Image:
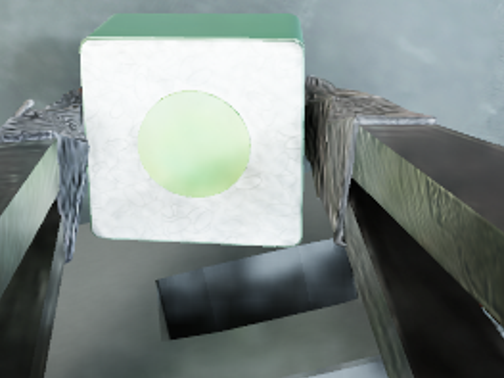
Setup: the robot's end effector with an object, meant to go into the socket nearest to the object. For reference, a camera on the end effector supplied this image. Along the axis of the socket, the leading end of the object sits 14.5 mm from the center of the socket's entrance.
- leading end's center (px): (200, 216)
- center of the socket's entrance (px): (262, 285)
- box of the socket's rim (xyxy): [154, 234, 391, 345]
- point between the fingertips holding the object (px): (193, 100)
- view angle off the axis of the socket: 63.1°
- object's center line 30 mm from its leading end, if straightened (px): (165, 64)
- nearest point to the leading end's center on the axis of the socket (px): (247, 213)
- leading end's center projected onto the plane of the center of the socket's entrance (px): (216, 286)
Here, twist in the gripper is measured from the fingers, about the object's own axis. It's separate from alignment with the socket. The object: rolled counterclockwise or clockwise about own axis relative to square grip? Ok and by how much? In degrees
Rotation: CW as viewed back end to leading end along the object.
clockwise, 9.7°
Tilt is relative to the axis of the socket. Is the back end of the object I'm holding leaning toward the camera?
Yes.
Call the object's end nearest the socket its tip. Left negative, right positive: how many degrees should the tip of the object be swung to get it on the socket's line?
10.5°
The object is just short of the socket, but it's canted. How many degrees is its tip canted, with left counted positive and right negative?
+10.5°
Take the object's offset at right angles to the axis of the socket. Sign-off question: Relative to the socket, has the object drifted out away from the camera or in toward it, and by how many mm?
Out away from the camera, 3 mm
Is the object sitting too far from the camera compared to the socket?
Yes
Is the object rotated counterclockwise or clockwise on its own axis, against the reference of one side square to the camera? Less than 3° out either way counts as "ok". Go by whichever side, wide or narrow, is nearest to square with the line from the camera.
clockwise
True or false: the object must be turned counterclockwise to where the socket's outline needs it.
True
